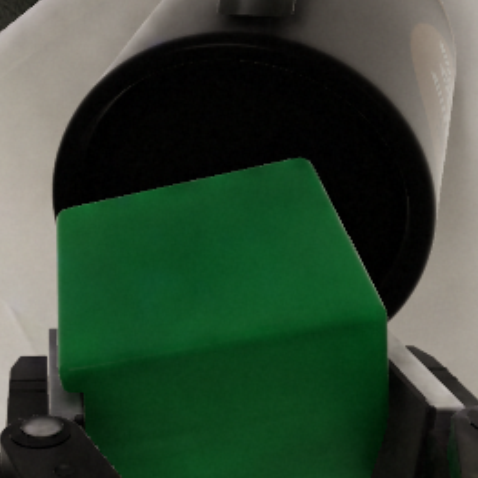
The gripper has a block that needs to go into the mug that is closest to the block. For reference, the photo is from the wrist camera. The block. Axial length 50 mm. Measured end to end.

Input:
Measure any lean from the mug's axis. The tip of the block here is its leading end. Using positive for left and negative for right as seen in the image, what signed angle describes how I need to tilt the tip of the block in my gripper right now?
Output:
-21°
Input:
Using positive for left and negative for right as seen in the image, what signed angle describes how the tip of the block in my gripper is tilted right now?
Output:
21°
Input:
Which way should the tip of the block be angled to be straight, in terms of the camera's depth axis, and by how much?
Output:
Toward the camera, 5°
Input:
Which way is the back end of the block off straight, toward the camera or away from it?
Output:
Toward the camera, by 5°.
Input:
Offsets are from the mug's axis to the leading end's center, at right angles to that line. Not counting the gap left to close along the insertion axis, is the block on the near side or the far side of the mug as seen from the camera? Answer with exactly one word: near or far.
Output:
far
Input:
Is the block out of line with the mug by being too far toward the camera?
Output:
No
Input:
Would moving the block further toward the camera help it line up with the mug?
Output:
Yes
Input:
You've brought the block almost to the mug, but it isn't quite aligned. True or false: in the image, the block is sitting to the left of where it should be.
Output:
True
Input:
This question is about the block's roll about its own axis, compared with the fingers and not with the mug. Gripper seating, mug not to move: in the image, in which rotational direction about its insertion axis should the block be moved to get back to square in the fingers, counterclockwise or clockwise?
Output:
Clockwise
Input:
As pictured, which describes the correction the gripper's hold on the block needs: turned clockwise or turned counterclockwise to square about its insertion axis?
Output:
It needs to be turned clockwise.
